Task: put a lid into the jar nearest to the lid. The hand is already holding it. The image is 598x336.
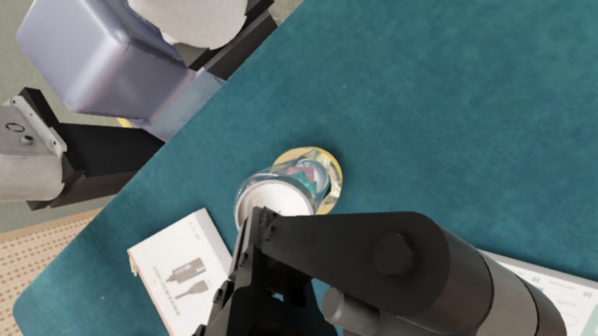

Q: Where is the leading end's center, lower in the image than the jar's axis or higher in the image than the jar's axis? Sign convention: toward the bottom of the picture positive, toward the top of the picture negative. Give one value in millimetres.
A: -6.3

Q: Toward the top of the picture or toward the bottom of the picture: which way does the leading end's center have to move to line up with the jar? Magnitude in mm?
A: down, 6.3 mm

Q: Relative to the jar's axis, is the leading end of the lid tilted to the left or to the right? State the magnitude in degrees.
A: left, 3.3 degrees

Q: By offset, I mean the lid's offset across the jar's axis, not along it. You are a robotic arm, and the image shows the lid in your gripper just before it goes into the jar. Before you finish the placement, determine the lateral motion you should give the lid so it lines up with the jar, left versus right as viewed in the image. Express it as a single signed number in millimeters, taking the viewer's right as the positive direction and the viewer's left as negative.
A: -14.2 mm

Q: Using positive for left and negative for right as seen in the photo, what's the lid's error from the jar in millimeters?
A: -14.2 mm

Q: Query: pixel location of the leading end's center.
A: (282, 208)

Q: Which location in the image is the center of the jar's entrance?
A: (268, 211)

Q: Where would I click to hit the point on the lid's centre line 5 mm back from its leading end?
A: (280, 210)

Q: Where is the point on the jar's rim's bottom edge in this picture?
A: (269, 244)

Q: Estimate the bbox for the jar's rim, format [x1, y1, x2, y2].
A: [236, 176, 303, 244]

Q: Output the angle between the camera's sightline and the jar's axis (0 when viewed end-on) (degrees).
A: 27.5 degrees

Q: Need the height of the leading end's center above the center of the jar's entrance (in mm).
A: 10.0 mm

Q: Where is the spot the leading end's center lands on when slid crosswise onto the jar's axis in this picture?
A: (263, 215)

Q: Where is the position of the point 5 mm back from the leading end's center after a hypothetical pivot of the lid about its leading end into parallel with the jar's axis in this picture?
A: (280, 210)

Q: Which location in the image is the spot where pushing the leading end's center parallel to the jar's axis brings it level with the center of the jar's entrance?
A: (286, 204)
